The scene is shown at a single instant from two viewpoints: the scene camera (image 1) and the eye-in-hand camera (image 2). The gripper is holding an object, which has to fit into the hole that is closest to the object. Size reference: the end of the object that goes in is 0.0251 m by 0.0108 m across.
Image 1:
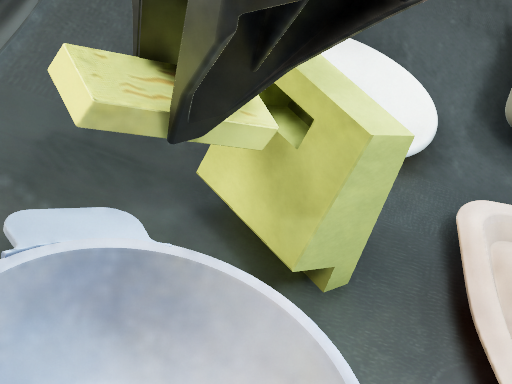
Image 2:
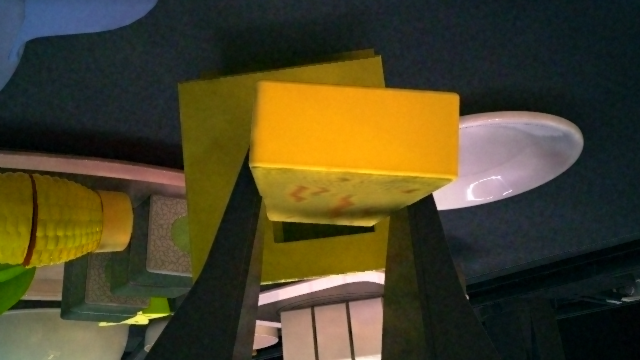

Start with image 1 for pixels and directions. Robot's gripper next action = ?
Tilt the object's rear end 5° down in the image and 5° closer to the camera, pivoting on its leading end. Twist it 10° counterclockwise, as seen from its rear end. Move the object 1.0 mm up in the image and 1.5 mm closer to the camera. Then slide it straight in.
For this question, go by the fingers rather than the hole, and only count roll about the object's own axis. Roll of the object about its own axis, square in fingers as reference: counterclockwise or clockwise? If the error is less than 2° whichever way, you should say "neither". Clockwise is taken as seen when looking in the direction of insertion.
neither
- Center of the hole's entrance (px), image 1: (281,112)
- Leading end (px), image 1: (255,114)
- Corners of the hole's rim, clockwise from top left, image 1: (265,74), (314,119), (297,150), (249,104)
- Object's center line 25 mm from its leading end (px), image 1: (199,105)
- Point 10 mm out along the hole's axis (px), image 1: (262,111)
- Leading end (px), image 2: (321,201)
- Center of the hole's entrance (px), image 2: (322,213)
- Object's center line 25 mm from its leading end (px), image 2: (328,187)
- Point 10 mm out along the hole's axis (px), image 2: (319,209)
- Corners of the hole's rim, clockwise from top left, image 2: (269,196), (370,183), (376,231), (274,243)
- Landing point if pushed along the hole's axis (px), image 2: (324,207)
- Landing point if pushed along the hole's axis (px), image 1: (277,114)
